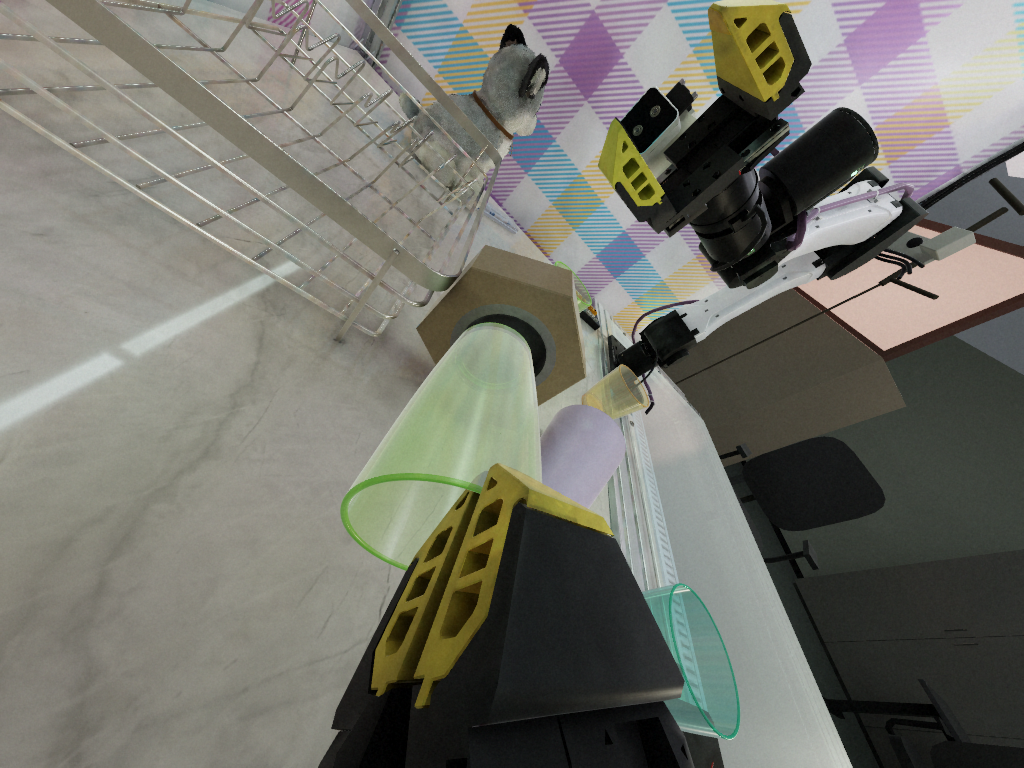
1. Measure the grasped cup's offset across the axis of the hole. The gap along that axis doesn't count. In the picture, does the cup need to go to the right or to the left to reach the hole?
It needs to go to the right.
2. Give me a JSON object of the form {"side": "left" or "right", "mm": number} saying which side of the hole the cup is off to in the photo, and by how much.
{"side": "left", "mm": 6}
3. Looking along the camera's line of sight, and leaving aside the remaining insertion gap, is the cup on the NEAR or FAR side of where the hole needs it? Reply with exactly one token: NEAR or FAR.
FAR
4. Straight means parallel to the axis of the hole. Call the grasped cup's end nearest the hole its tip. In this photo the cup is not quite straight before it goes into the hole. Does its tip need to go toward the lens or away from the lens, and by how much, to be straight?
Toward the lens, 4°
